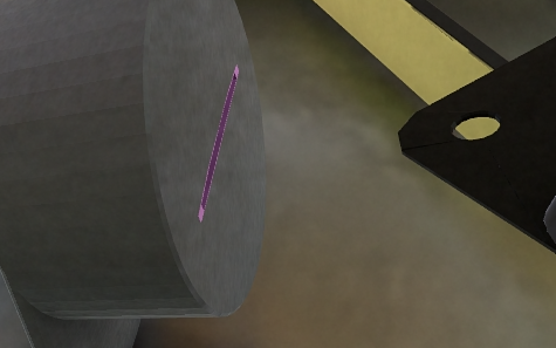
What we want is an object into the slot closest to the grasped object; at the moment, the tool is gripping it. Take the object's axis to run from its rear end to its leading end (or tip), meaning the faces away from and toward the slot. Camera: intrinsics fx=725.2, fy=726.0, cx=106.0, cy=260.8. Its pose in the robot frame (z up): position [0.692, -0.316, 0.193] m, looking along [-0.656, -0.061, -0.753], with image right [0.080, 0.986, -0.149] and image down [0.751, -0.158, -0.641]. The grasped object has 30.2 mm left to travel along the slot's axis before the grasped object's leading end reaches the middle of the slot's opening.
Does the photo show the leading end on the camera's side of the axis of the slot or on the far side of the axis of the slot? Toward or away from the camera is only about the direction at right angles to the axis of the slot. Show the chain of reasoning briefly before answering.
Leading end at [397, 133], slot at [220, 135]
Gap along the axis ≈ 30.2 mm
Pushed straight in, it lands at [217, 155]
Its miss has a component of 4.4 px towards the camera
Scale that way ≈ 1.66 px/mm
Offset = 4.4 / 1.66 = 2.7 mm
Final answer: camera's side
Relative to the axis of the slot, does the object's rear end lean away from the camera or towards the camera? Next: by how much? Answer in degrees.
11 deg towards
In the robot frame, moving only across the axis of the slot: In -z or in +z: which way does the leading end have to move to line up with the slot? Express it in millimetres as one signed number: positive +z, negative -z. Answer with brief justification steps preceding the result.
Move down in the image ≈ -3.5 mm, along [0.66, -0.04, -0.75]
Move away from the camera ≈ 2.6 mm, along [-0.68, 0.40, -0.61]
z: -3.5 × -0.75 + 2.6 × -0.61 = 1.0 mm
Final answer: 1.0
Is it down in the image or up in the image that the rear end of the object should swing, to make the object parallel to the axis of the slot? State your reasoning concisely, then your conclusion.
Leading end at [397, 133]
20 mm back along its center line: [541, 122]
If it were straight, that would be at [541, 116]
The difference has a component of 6.1 px down in the image
At about 6.89 px/mm, that's 6.1 / 6.89 = 0.9 mm
Its rear end leans asin(0.9 / 20) = 3° that way, so its leading end points up in the image
Final answer: up
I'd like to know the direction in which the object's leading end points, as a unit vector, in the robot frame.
[-0.48, -0.82, -0.32]
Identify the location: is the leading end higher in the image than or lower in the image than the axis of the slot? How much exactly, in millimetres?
3.5 mm lower
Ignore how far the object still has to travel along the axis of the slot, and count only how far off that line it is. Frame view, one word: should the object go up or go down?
up
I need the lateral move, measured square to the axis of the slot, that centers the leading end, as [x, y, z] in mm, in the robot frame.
[-4.1, 1.2, 1.0]
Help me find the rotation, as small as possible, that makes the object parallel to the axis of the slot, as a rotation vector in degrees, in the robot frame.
[-6, -1, 10]
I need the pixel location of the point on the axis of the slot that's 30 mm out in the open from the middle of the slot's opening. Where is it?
[395, 111]
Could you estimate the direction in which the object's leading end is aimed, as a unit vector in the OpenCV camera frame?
[-0.80, -0.03, 0.60]
